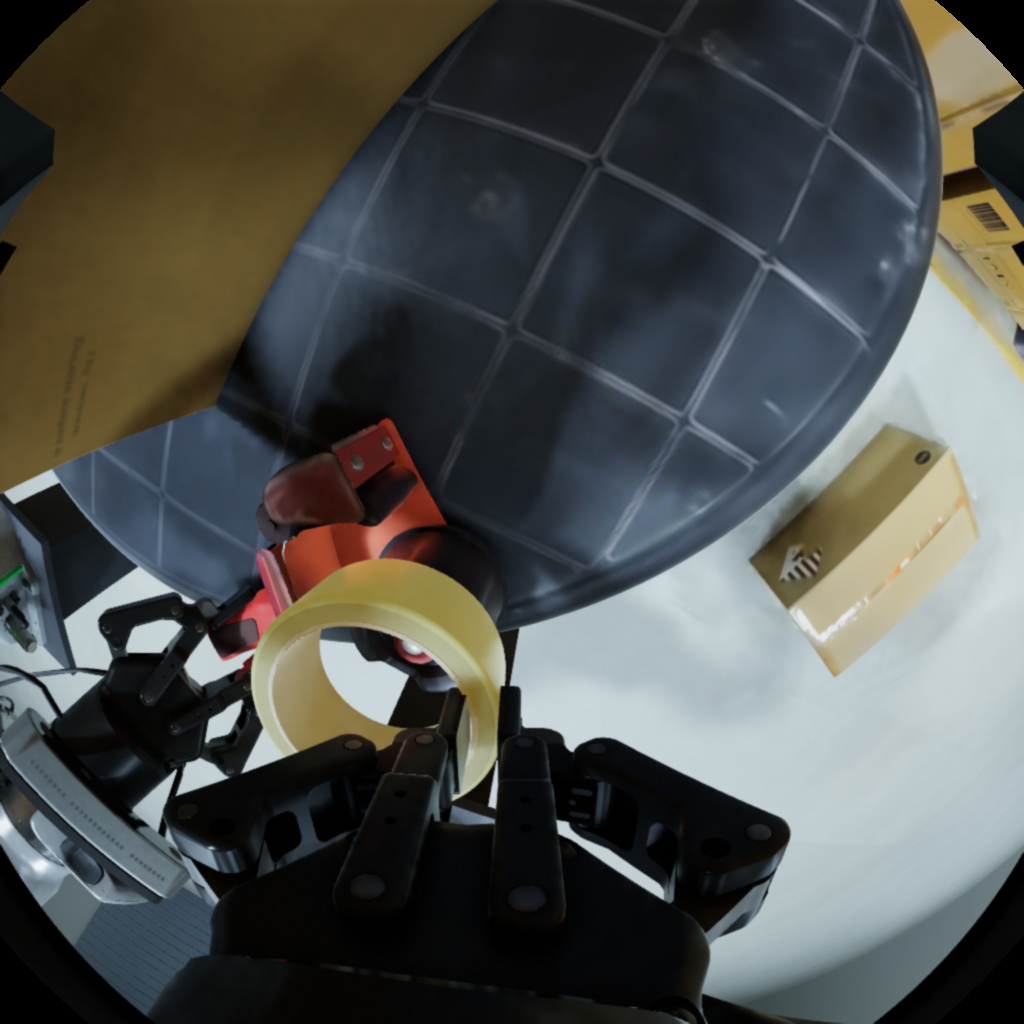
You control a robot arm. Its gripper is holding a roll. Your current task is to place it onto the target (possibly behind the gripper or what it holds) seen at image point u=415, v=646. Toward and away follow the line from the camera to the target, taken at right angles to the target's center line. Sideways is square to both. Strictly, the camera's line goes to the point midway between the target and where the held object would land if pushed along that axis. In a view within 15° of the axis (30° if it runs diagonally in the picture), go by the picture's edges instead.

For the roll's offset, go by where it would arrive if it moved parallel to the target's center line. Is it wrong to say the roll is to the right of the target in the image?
Yes
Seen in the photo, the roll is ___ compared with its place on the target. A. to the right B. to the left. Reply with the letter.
B
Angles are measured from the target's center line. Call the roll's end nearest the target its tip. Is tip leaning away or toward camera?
away
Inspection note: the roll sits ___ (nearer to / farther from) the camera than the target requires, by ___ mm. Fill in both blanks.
Nearer to, 2.6 mm
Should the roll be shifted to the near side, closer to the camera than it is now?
No
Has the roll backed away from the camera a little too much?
No
